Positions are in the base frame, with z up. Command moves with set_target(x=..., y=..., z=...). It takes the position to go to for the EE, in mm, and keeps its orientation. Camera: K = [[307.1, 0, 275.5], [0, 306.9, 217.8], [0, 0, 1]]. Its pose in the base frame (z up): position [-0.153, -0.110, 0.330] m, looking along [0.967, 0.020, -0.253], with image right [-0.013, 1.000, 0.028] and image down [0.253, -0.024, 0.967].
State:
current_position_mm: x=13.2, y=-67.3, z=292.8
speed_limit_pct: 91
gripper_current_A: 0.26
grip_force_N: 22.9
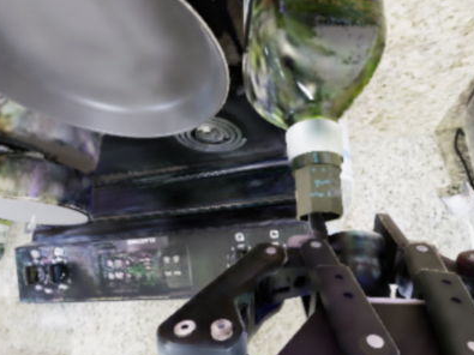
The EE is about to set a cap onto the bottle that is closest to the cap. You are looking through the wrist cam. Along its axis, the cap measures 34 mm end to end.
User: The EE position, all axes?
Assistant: x=13.2, y=-67.3, z=292.8
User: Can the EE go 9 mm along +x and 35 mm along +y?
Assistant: set_target(x=22.2, y=-32.3, z=292.8)
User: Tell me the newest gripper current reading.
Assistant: 0.26 A
